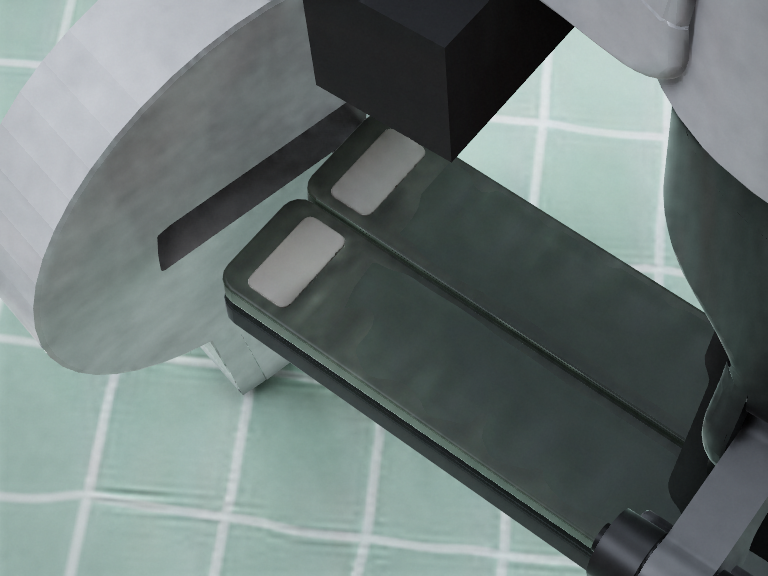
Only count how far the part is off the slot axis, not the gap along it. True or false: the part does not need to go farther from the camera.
True
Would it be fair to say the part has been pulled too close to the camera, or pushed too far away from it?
pushed
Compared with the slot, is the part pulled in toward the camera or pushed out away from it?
Pushed out
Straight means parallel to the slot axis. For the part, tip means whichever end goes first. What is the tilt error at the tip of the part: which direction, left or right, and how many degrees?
Left, 12°
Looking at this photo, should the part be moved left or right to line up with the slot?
It should be moved left.
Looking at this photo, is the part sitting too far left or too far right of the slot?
It's sitting too far right.
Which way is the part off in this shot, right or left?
It's off to the right.
